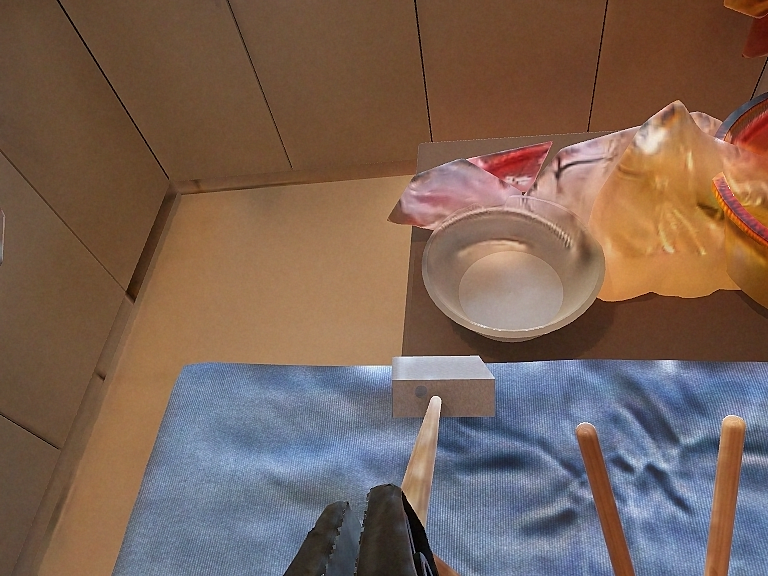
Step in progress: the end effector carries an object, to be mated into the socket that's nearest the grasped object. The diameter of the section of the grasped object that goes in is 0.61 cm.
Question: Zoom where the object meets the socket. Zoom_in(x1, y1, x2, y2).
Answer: zoom_in(390, 340, 490, 440)
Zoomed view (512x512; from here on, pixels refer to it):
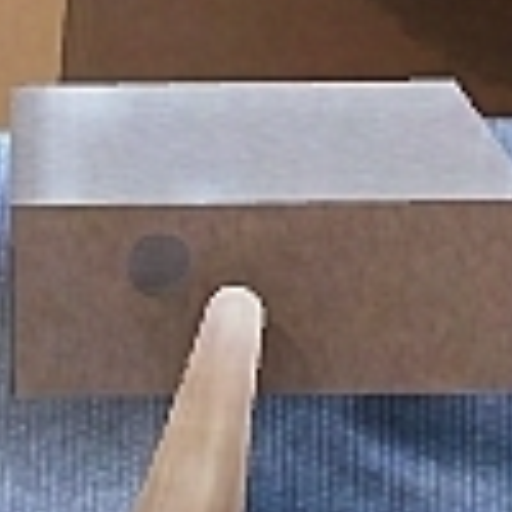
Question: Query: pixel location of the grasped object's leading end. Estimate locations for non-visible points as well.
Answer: [234, 313]
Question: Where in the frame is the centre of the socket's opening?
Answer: [160, 266]
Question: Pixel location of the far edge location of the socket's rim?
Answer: [167, 298]
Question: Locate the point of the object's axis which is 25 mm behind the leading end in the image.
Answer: [225, 354]
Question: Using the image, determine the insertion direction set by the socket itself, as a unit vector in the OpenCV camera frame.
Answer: [0.02, -0.08, 1.00]
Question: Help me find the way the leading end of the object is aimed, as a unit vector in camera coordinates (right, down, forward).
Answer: [0.12, 0.03, 0.99]
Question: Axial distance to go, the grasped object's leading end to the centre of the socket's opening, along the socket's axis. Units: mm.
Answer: Hard to tell from nearly end-on: about 0 to 9 mm. A side view would settle it.
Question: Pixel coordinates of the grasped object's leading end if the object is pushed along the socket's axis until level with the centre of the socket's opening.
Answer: [231, 301]
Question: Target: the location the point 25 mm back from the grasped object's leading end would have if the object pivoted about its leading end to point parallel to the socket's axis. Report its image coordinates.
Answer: [253, 386]
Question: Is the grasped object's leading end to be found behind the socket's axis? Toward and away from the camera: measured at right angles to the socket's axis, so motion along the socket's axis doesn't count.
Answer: yes
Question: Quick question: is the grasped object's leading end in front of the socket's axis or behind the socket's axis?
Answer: behind
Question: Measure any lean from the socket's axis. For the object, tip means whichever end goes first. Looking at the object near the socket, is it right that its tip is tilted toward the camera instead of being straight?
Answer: No
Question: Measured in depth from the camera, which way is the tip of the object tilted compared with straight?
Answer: Away from the camera
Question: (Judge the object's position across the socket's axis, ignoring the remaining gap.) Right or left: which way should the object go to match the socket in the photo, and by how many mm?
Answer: Left, 6 mm
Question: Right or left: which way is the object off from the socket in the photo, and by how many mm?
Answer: Right, 6 mm
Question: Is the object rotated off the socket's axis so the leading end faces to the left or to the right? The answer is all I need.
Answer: right
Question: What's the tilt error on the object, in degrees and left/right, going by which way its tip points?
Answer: 4.5° right
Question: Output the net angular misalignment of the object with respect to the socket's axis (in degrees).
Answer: 9.0
